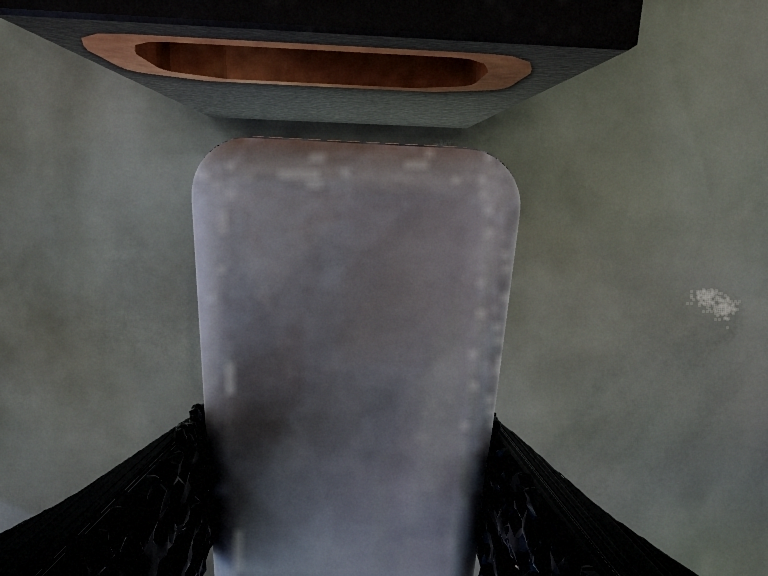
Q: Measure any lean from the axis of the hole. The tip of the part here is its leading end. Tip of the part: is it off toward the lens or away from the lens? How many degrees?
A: Toward the lens, 4.6°
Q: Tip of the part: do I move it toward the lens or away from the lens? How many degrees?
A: Away from the lens, 4.6°
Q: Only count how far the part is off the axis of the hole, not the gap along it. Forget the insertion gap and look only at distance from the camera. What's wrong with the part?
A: Too close to the camera.
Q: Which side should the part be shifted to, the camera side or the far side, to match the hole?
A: The far side, 4.7 mm.
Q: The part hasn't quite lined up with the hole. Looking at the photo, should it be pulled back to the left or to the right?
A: It should be pulled back to the left.
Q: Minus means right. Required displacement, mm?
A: 6.7 mm
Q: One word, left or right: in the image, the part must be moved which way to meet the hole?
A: left
